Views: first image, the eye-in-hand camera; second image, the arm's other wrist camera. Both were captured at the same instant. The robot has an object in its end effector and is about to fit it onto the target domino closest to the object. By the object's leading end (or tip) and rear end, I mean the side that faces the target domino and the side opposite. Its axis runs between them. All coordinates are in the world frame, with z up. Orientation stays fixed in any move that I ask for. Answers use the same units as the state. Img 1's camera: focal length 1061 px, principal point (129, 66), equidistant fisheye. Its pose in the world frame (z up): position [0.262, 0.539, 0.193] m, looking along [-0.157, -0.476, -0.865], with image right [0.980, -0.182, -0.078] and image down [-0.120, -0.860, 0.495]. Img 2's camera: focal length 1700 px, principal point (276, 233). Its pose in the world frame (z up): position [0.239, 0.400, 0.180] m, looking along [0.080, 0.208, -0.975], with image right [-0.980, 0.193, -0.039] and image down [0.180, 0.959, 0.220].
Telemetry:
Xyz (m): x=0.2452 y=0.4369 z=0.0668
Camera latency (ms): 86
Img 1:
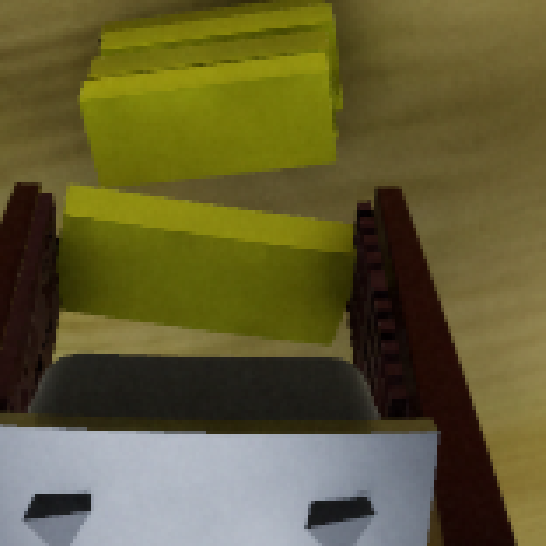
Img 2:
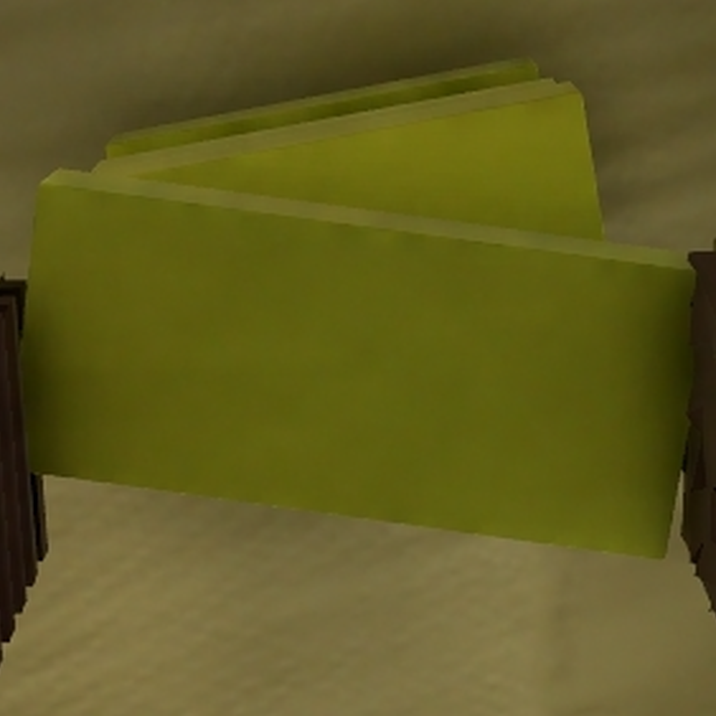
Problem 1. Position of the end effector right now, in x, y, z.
x=0.2452 y=0.4369 z=0.0668

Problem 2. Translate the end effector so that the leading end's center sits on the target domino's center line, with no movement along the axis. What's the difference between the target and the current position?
x=0.0003 y=0.0004 z=0.0000

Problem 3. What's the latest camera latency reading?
86 ms

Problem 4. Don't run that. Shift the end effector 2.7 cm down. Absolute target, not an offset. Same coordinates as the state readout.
x=0.2452 y=0.4369 z=0.0398
